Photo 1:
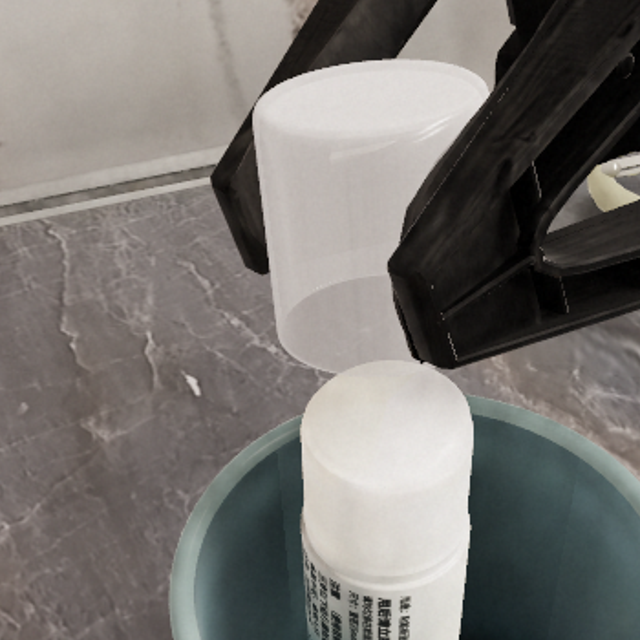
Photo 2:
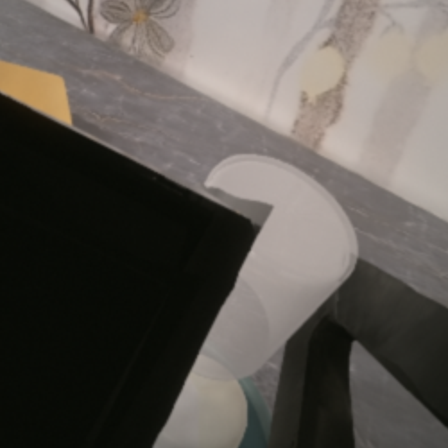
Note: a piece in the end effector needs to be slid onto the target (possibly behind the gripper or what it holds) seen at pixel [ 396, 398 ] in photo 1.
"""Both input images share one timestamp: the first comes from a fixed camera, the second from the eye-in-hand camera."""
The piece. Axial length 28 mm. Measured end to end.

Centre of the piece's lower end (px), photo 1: (383, 321)
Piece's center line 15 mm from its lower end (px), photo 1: (375, 204)
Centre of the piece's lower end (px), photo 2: (209, 312)
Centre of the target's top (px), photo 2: (194, 395)
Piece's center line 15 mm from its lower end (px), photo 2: (248, 262)
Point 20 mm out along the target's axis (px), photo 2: (221, 324)
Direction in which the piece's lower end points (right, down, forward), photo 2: [-0.41, 0.69, 0.59]
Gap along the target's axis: 17.7 mm
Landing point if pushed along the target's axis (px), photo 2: (187, 373)
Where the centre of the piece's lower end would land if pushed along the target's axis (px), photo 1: (383, 423)
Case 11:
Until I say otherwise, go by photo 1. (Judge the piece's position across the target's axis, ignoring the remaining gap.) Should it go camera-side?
No.
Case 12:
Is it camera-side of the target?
Yes.
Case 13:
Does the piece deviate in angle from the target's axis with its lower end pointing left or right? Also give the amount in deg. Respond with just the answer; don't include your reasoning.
3 degrees right
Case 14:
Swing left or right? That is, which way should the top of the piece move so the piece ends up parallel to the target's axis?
Right
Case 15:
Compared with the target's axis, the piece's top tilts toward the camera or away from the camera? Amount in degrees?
12 degrees away
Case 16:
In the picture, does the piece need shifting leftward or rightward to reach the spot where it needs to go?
It needs shifting rightward.
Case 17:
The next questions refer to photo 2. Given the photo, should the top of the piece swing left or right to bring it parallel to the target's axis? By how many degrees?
12 degrees left
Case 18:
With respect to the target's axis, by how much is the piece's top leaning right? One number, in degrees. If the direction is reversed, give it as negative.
12
